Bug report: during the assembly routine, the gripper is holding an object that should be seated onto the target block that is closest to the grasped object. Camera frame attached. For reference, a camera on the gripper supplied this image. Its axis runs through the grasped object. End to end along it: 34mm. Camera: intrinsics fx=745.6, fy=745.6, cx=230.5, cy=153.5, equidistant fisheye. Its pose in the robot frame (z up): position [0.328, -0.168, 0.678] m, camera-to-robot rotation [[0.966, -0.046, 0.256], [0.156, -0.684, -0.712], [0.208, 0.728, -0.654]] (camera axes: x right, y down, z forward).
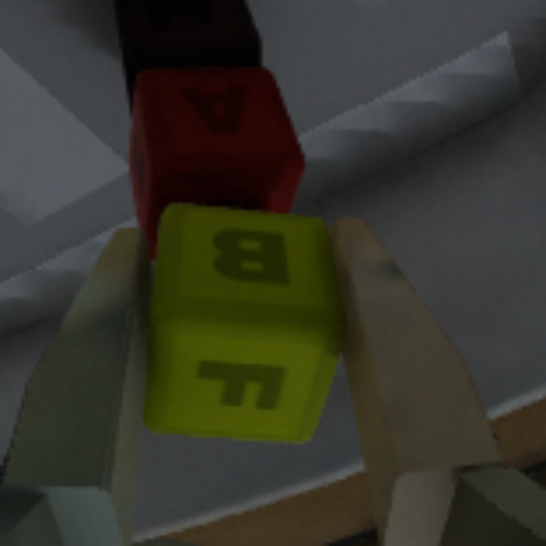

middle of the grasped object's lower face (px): [236, 269]
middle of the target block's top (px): [223, 218]
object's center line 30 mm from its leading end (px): [239, 371]
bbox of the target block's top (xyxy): [148, 167, 307, 265]
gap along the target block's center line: 14 mm
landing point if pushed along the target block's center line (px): [223, 218]
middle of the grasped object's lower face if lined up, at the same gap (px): [237, 269]

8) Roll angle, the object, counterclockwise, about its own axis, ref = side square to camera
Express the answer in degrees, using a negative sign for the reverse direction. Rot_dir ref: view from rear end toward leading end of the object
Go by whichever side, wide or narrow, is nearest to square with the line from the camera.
-9.1

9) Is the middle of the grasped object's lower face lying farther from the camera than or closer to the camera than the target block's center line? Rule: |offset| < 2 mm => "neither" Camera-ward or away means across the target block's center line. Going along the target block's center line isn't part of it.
neither

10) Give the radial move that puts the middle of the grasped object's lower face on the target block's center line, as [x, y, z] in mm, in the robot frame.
[0.2, -0.1, 0.0]

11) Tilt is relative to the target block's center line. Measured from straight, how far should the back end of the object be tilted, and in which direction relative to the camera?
19.4°, away from the camera

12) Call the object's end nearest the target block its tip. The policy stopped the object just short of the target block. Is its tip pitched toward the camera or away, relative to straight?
Its tip is pitched away from the camera.

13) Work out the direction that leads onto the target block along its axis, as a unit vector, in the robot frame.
[0.00, 0.00, -1.00]

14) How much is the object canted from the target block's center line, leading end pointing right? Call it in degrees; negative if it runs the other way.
8.1

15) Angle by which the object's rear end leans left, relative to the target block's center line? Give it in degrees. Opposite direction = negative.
8.1

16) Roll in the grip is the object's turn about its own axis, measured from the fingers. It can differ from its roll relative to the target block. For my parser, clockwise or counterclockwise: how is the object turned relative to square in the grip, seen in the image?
clockwise

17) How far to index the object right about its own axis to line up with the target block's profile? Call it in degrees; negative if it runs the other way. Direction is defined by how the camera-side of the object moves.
-0.4
